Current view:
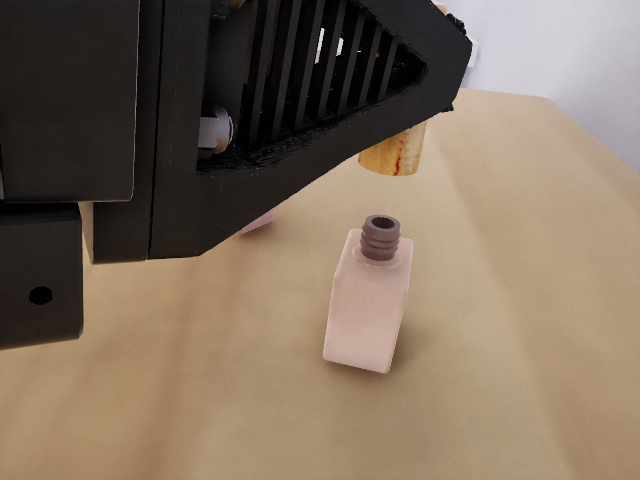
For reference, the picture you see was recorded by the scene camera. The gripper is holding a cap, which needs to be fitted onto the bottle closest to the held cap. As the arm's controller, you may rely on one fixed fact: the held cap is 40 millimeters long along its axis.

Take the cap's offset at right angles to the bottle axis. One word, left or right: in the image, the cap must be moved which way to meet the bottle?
right
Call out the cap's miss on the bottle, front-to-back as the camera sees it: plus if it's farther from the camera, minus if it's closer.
-1.3 mm
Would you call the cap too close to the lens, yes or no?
Yes
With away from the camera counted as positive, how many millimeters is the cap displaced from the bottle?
-1.3 mm
